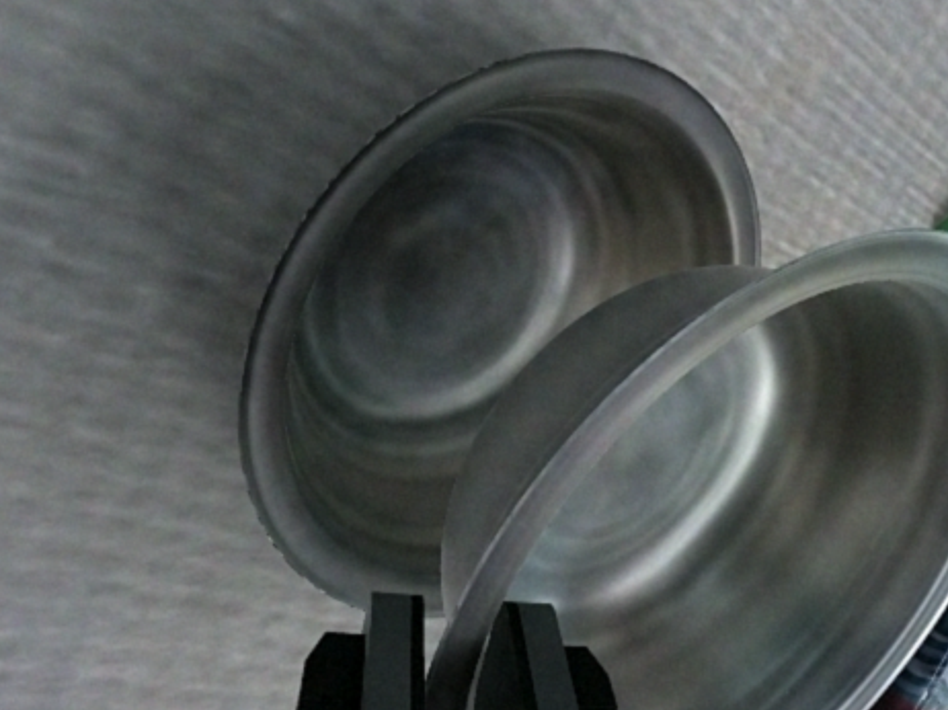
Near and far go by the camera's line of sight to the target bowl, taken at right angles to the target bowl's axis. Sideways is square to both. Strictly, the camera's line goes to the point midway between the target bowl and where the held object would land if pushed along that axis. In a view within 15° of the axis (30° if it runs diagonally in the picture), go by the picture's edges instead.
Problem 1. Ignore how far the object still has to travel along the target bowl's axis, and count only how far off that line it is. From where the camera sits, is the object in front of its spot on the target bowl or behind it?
behind
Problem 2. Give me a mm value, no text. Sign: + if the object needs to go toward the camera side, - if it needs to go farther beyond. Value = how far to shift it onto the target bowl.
5.1
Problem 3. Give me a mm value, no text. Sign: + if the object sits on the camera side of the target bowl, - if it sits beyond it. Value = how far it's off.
-5.1
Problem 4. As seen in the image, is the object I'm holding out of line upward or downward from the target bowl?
downward
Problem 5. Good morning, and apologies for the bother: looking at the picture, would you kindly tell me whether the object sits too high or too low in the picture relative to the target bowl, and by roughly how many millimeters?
Too low, by 5.9 mm
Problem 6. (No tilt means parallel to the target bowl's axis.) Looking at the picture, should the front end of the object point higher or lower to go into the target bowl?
lower
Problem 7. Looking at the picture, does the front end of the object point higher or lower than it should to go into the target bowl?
higher
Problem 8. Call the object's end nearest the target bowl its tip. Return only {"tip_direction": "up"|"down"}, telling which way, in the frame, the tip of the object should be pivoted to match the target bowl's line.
{"tip_direction": "down"}
